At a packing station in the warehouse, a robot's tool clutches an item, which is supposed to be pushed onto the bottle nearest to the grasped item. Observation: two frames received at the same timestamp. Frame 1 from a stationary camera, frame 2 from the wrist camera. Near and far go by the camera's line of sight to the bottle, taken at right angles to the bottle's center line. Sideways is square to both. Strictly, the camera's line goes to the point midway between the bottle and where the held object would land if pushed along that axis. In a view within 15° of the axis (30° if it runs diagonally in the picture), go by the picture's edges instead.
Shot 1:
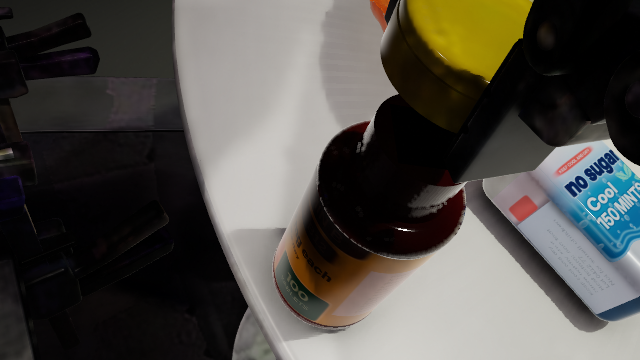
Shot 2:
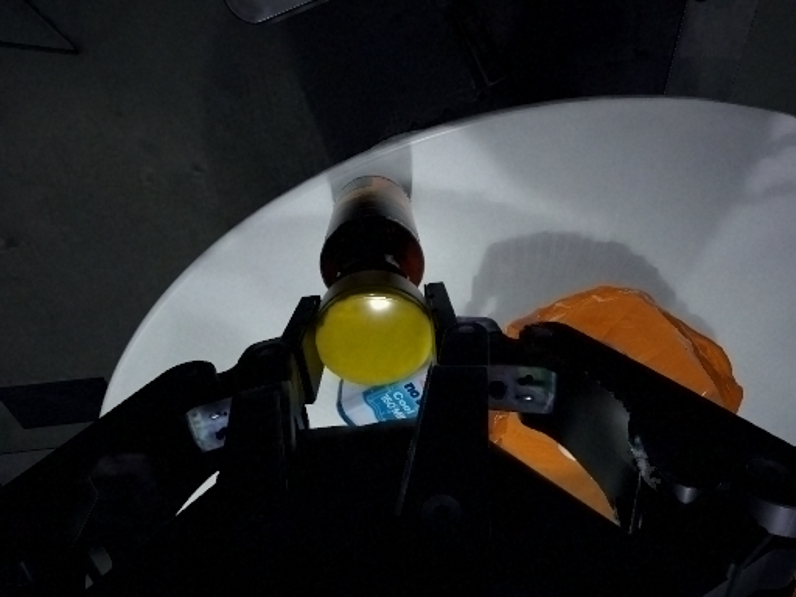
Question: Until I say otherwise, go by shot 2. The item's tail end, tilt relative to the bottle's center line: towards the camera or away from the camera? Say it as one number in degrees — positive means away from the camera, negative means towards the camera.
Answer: +1
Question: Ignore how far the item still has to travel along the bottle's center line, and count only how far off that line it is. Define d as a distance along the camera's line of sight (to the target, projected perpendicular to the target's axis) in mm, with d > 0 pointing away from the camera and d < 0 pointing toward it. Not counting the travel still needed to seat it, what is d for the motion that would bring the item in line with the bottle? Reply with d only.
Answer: 4.3
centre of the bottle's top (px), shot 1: (428, 137)
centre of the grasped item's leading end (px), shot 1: (457, 72)
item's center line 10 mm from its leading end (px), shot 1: (480, 40)
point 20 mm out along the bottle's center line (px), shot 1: (463, 89)
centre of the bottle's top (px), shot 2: (372, 293)
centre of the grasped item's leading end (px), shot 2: (374, 318)
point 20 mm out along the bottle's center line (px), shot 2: (372, 320)
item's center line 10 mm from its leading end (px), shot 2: (374, 335)
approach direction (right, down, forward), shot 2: [-0.05, -0.52, 0.85]
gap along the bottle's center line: 24.7 mm
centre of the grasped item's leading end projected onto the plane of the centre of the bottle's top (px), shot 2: (373, 284)
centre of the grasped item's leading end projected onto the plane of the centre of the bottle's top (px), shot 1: (414, 134)
